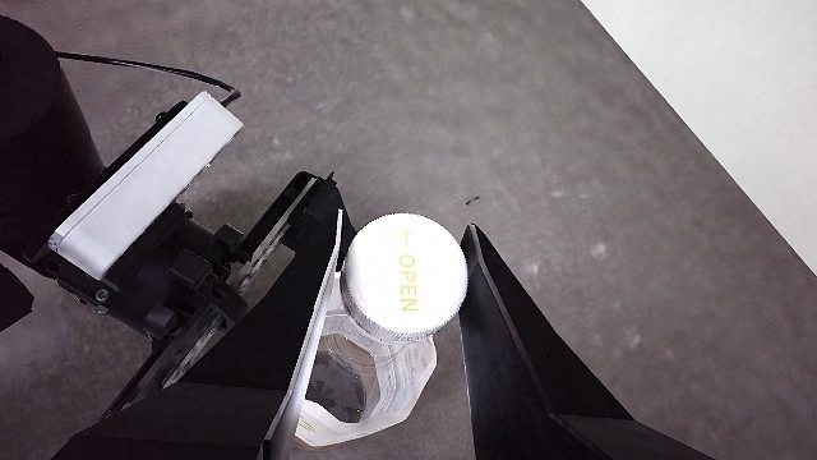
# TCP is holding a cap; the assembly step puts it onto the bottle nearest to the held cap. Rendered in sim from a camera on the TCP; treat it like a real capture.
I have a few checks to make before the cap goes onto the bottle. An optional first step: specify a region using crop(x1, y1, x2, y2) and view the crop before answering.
crop(300, 200, 480, 380)
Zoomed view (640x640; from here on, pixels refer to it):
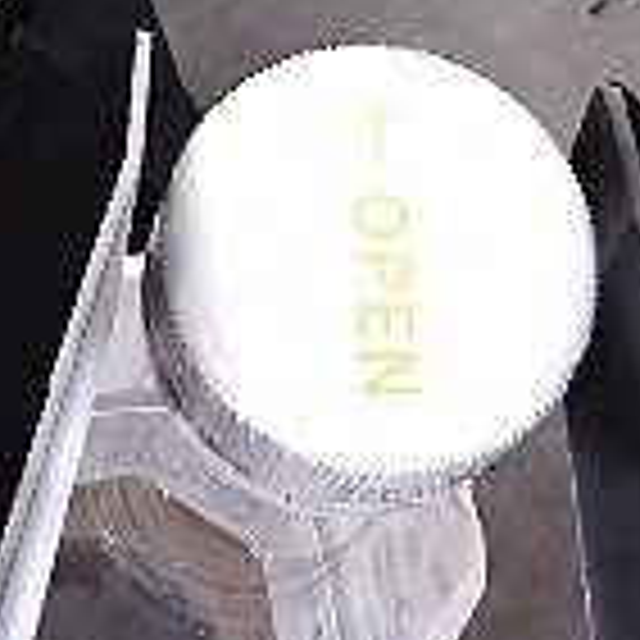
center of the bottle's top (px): (279, 414)
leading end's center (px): (345, 312)
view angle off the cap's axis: 20°
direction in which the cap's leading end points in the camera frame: [-0.20, 0.39, 0.90]
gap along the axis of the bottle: 29 mm
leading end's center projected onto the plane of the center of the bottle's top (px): (271, 421)
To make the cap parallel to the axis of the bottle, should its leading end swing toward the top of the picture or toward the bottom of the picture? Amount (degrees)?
2° down
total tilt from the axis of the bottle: 3°
